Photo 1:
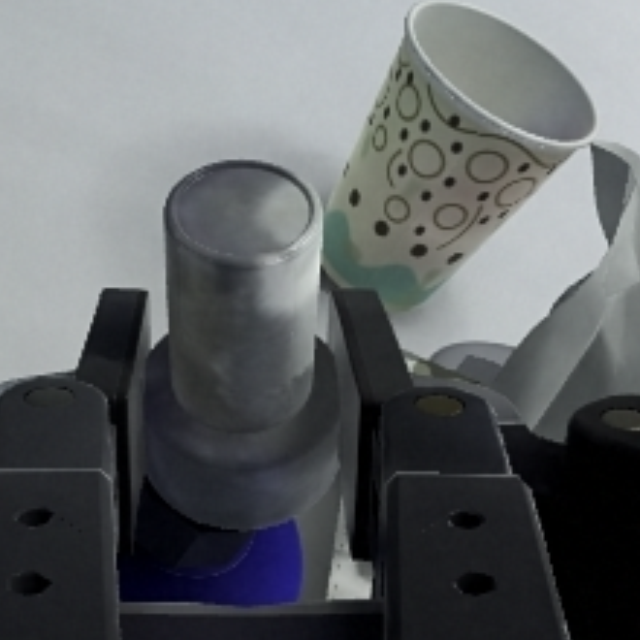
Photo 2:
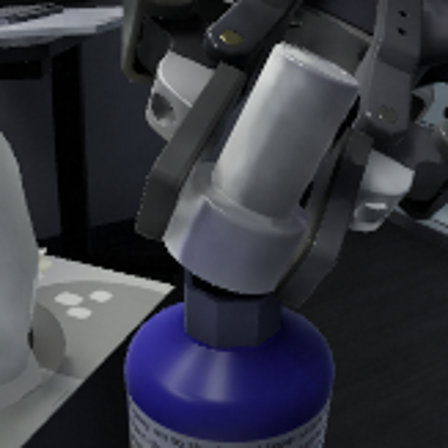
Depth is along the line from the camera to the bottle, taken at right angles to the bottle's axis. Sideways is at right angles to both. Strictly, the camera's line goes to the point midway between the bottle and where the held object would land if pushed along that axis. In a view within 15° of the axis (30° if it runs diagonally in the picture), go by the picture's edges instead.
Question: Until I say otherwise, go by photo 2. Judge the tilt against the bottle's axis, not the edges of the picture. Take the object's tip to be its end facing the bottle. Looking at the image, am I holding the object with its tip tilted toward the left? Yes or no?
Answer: Yes
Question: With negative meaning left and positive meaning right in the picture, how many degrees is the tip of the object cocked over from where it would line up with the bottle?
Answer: -22°
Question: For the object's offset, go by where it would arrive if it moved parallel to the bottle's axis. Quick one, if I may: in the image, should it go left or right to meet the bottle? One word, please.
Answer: right
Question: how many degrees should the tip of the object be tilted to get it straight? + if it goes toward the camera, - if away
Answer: +4°
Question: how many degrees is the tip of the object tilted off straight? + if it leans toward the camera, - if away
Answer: -4°
